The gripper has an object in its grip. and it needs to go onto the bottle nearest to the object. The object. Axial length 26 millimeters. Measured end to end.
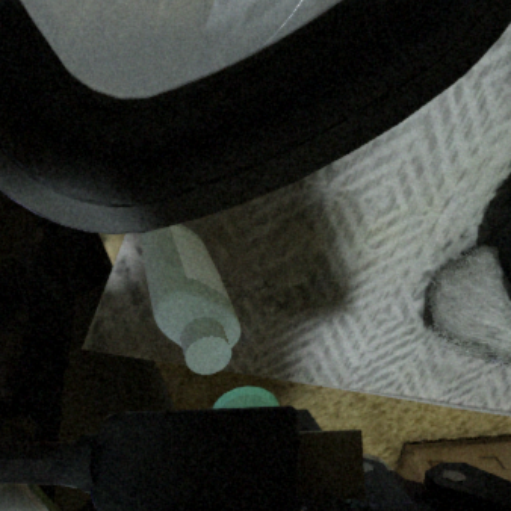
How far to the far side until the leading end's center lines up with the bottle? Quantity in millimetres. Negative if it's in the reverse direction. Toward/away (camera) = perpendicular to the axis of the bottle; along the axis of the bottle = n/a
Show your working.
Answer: Leading end at [244, 412], bottle at [208, 356]
Gap along the axis ≈ 32.3 mm
Pushed straight on, it lands at [224, 355]
Its miss has a component of 4.7 px to the far side
Scale that way ≈ 2.12 px/mm
Offset = 4.7 / 2.12 = 2.2 mm
=> -2.2
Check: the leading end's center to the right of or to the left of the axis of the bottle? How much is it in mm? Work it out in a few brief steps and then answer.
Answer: Leading end at [244, 412], bottle at [208, 356]
Gap along the axis ≈ 32.3 mm
Pushed straight on, it lands at [224, 355]
Its miss has a component of 15.8 px right
Scale that way ≈ 2.69 px/mm
Offset = 15.8 / 2.69 = 5.9 mm
=> 5.9 mm right
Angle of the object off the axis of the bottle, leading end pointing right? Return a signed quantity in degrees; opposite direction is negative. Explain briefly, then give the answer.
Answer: Leading end at [244, 412]
10 mm back along its center line: [250, 433]
If it were straight, that would be at [252, 433]
The difference has a component of 1.8 px left
At about 3.21 px/mm, that's 1.8 / 3.21 = 0.6 mm
Its back end leans asin(0.6 / 10) = 3° that way, so its leading end points right
=> 3
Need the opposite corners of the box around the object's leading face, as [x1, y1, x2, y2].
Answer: [210, 385, 279, 436]
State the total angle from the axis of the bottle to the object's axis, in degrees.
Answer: 3
